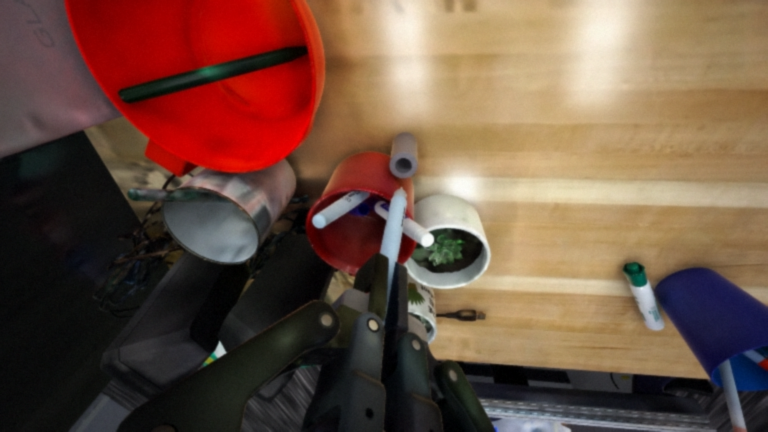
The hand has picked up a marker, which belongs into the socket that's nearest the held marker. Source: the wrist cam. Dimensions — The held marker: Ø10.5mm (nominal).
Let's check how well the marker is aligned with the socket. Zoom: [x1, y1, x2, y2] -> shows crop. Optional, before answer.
[370, 130, 470, 230]
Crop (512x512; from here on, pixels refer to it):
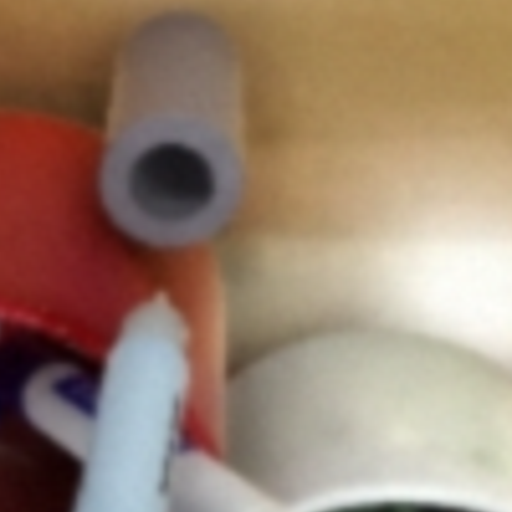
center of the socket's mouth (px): (171, 183)
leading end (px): (161, 294)
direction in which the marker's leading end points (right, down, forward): [0.16, -0.69, 0.71]
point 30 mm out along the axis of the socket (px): (164, 276)
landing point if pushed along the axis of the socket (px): (169, 183)
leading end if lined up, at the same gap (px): (163, 294)
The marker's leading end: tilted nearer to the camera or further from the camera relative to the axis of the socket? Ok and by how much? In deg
9° nearer
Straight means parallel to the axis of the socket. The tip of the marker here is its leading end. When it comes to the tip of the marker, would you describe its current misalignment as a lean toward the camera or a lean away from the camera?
Toward
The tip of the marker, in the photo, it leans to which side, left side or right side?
right
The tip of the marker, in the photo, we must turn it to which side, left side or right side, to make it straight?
left
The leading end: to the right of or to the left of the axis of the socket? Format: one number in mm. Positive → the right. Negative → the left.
-0.3
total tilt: 10°
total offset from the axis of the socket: 0.3 mm
